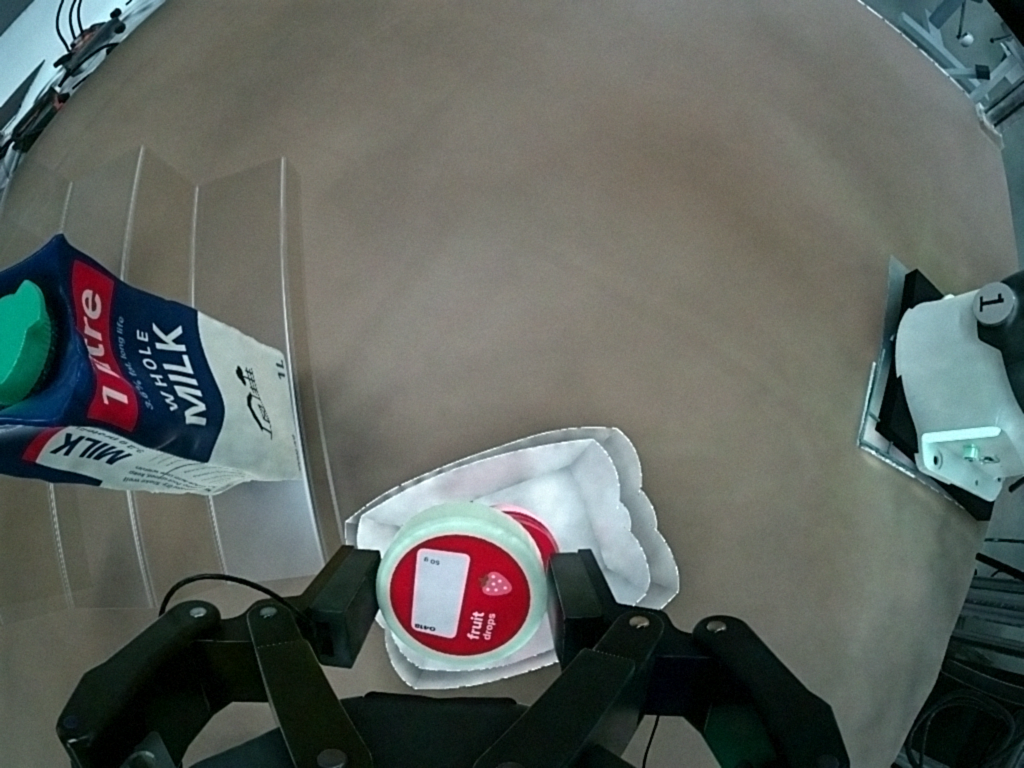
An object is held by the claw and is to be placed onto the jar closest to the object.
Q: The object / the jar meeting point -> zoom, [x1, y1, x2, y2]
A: [300, 398, 670, 768]
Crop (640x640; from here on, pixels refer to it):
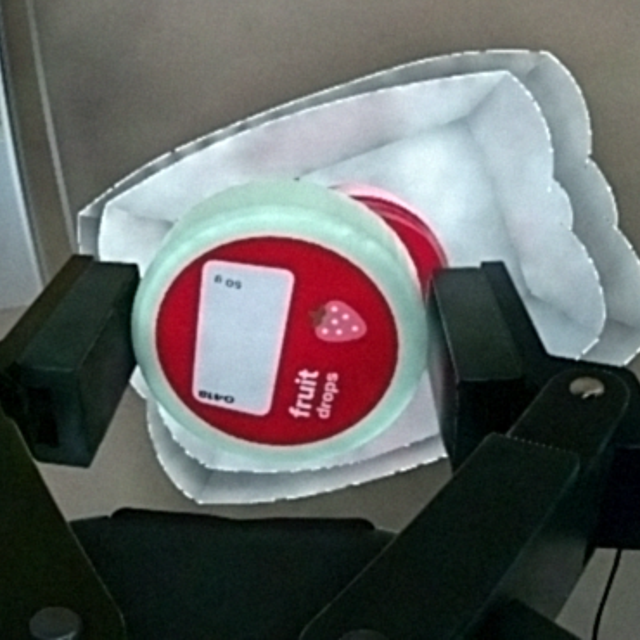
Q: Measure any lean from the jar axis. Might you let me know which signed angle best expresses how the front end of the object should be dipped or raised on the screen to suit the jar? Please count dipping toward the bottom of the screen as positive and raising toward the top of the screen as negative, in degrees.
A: +13°
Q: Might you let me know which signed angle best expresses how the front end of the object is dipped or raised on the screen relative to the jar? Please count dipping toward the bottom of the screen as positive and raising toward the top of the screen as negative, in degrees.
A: -13°
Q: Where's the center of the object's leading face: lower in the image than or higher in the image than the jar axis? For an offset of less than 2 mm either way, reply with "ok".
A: higher
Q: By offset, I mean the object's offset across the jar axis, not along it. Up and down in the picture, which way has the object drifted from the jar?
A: Up
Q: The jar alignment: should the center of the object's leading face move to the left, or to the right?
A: right
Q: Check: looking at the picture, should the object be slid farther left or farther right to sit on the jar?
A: Farther right
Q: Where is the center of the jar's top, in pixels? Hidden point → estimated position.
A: [363, 306]
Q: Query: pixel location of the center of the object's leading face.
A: [283, 307]
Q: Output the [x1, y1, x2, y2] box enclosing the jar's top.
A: [268, 214, 457, 393]
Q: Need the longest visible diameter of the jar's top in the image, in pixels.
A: 189 px
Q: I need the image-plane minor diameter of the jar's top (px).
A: 178 px
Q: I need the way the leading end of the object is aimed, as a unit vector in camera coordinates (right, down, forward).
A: [-0.03, -0.04, 1.00]
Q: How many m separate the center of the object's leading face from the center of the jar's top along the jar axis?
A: Can't tell exactly when looking along the axis: probably 0.0340 to 0.0560 m. A look from the side would help.
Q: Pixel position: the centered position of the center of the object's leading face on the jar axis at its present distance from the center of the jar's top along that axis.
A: [375, 348]
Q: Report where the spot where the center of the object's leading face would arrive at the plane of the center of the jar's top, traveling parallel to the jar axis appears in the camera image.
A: [289, 273]
